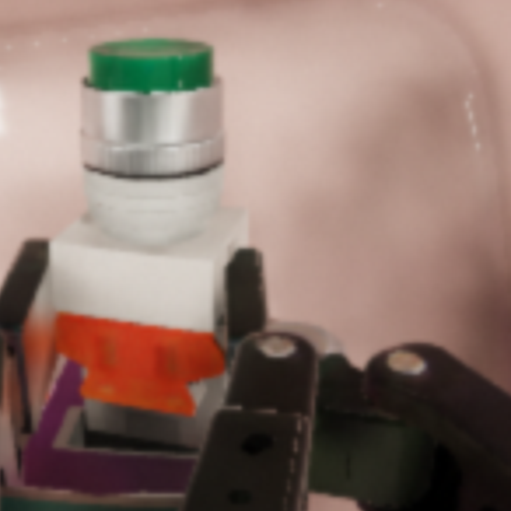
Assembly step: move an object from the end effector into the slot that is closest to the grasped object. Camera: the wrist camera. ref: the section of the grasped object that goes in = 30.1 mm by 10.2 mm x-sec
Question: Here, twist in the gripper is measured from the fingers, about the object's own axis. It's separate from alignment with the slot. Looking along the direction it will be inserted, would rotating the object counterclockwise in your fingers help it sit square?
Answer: Yes
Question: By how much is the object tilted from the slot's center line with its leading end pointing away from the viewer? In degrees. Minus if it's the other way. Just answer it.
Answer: 1.3
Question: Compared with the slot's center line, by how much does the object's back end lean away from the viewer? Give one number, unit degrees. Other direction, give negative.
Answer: -1.3
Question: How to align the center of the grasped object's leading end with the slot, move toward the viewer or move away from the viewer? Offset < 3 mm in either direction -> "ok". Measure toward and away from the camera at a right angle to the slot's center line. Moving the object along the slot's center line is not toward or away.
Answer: ok
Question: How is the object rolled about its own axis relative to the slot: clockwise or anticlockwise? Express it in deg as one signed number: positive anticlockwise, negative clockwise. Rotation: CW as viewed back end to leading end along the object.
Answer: -11.0
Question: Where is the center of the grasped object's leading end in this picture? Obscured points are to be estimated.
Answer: [160, 428]
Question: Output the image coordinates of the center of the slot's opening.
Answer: [153, 433]
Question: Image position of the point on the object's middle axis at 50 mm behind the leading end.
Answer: [154, 213]
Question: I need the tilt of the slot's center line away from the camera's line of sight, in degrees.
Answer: 56.0°
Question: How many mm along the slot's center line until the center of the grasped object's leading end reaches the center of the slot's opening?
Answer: 1.1 mm
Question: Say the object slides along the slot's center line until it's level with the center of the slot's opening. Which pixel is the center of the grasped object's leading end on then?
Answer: [160, 432]
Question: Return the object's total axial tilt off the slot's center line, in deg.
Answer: 1.3°
